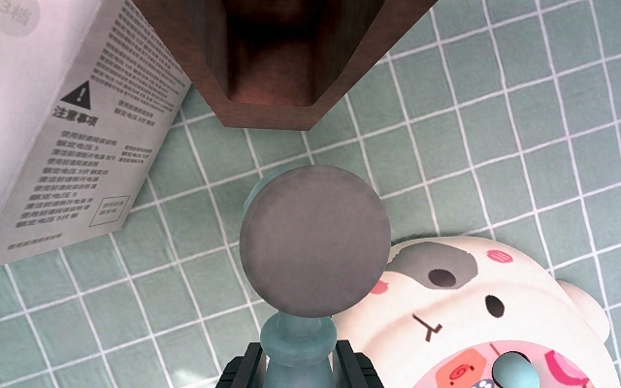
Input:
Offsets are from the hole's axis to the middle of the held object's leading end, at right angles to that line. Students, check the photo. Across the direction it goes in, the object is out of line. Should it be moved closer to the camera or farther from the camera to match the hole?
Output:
Closer
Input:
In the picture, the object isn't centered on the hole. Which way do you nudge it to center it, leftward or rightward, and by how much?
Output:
Leftward, 7.4 mm
